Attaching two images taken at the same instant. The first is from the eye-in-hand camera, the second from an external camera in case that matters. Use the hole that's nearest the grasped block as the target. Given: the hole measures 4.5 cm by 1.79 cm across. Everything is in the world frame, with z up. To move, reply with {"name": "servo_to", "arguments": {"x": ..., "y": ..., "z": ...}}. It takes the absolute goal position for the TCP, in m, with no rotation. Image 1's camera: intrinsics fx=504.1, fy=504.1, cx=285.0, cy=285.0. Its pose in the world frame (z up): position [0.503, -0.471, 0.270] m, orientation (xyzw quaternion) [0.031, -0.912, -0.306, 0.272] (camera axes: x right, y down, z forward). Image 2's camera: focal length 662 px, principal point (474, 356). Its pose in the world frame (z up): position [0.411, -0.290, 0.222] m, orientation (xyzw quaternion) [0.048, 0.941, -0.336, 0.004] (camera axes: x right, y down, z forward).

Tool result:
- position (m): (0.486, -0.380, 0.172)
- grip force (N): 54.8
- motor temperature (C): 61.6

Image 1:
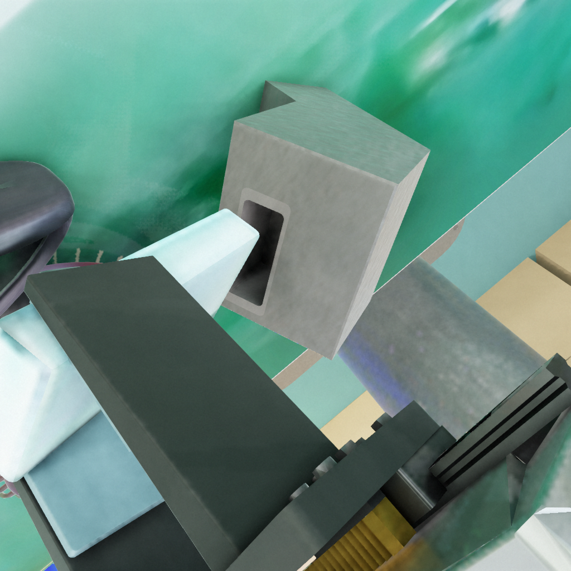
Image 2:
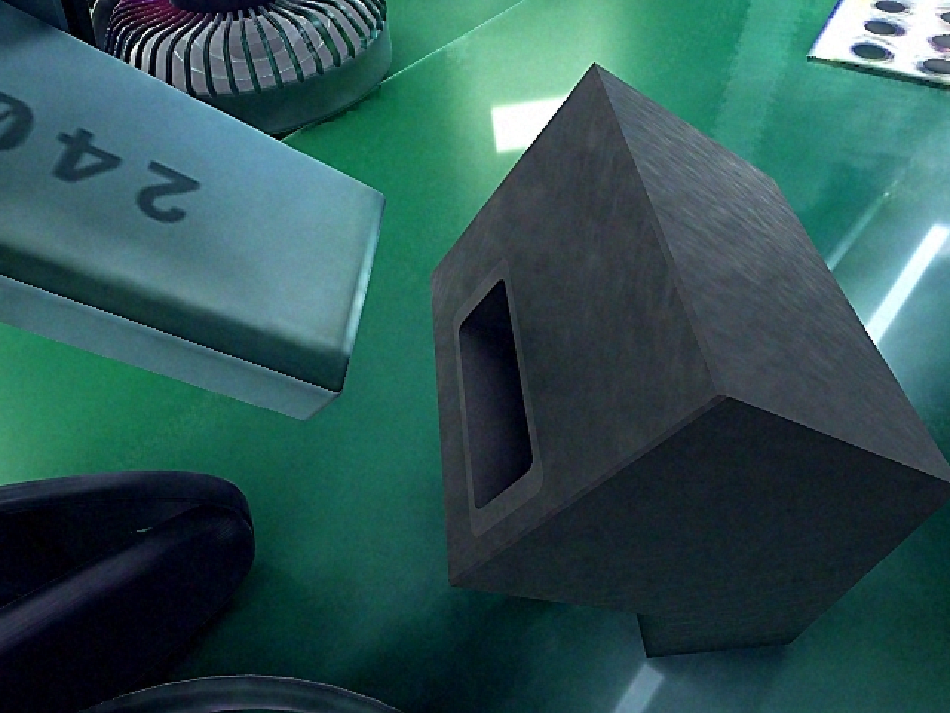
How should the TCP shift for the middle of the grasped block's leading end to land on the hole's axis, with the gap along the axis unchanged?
{"name": "servo_to", "arguments": {"x": 0.486, "y": -0.371, "z": 0.172}}
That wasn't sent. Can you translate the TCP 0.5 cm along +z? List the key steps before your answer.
Now at (0.486, -0.380, 0.172)
Move by (0.000, 0.000, 0.005)
x: 0.486 + 0.000 = 0.486
y: -0.380 + 0.000 = -0.380
z: 0.172 + 0.005 = 0.177
=> {"name": "servo_to", "arguments": {"x": 0.486, "y": -0.380, "z": 0.177}}
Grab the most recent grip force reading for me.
54.8 N
